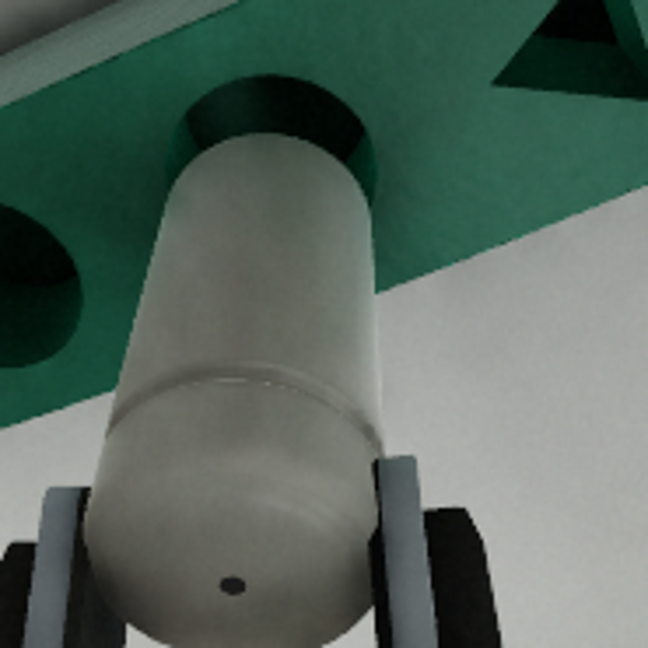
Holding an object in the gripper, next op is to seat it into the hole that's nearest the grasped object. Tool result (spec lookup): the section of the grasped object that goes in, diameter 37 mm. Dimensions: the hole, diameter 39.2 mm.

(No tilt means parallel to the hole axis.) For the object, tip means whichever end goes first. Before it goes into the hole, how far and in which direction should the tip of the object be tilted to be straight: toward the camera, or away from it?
2° away from the camera

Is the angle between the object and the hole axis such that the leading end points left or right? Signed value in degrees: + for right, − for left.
+1

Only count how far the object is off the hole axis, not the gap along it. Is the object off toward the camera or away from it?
away

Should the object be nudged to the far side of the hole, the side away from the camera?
No
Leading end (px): (268, 220)
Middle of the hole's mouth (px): (270, 174)
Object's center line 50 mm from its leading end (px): (251, 394)
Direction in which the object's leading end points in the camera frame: [-0.03, -0.38, 0.92]
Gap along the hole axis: 6.2 mm
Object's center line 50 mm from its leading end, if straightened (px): (256, 383)
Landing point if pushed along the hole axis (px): (269, 205)
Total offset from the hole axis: 6.2 mm
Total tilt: 2°
